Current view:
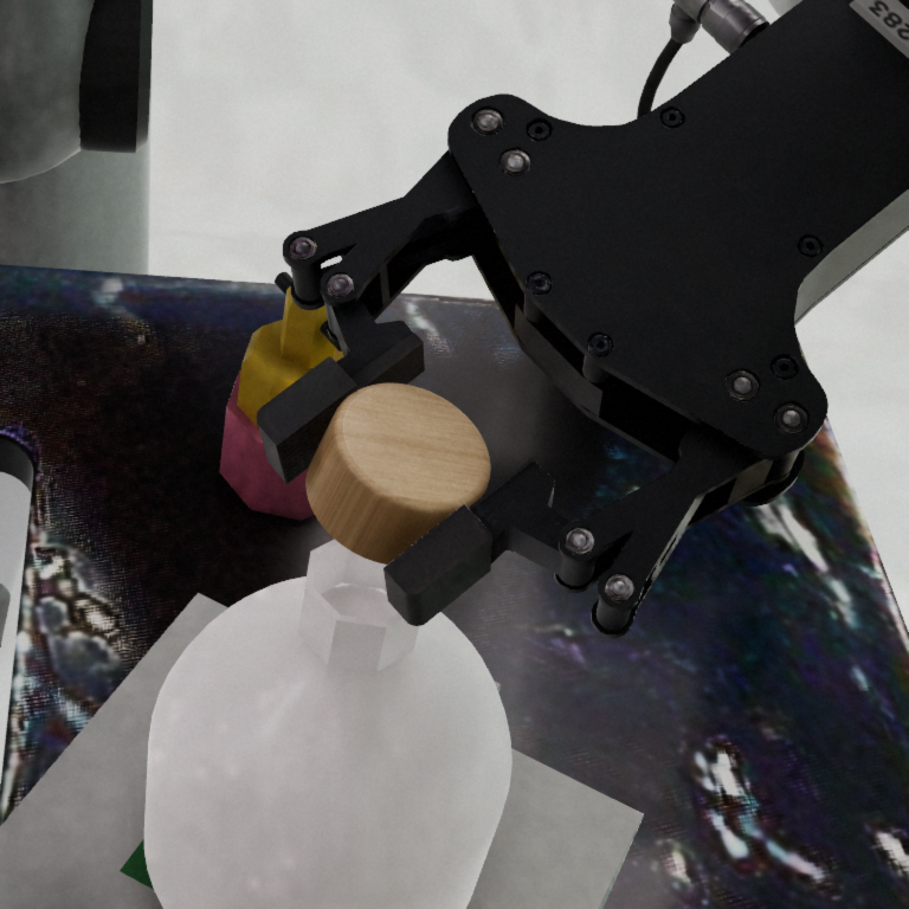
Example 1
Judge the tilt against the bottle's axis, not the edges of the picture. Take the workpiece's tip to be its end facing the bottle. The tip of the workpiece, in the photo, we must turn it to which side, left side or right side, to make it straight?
right

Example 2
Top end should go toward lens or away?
away

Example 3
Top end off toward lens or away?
toward

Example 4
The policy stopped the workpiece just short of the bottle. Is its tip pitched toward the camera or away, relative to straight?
Its tip is pitched away from the camera.
